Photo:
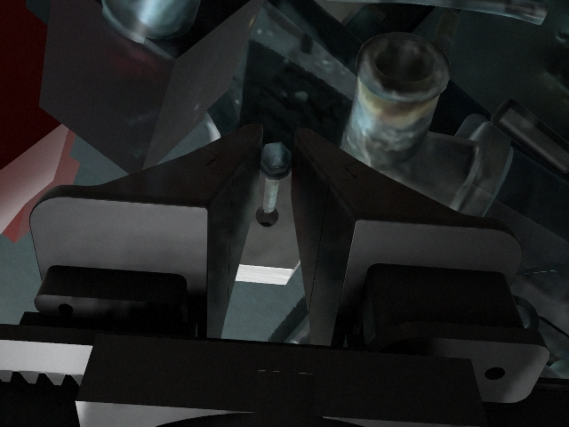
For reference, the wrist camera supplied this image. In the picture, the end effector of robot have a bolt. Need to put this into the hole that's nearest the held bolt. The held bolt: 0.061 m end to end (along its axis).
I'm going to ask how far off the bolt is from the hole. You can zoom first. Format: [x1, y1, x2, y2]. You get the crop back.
[220, 150, 320, 250]
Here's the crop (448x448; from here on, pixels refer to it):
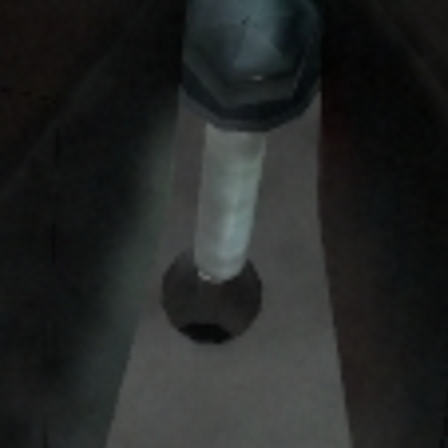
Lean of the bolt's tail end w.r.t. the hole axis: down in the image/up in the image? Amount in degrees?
0 degrees
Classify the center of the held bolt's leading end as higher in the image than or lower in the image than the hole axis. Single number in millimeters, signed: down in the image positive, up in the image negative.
-2
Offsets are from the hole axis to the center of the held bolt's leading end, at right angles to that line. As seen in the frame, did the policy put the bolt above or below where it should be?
Above
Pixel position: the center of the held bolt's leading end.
(219, 256)
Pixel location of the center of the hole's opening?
(211, 293)
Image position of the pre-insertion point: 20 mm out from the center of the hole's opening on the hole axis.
(219, 237)
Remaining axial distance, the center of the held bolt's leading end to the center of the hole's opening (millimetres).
Unclear when looking along the axis: about 2 to 27 mm. A side view would settle it.
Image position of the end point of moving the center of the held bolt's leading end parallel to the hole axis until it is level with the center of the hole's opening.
(217, 274)
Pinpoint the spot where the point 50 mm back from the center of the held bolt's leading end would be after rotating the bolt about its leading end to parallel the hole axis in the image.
(245, 78)
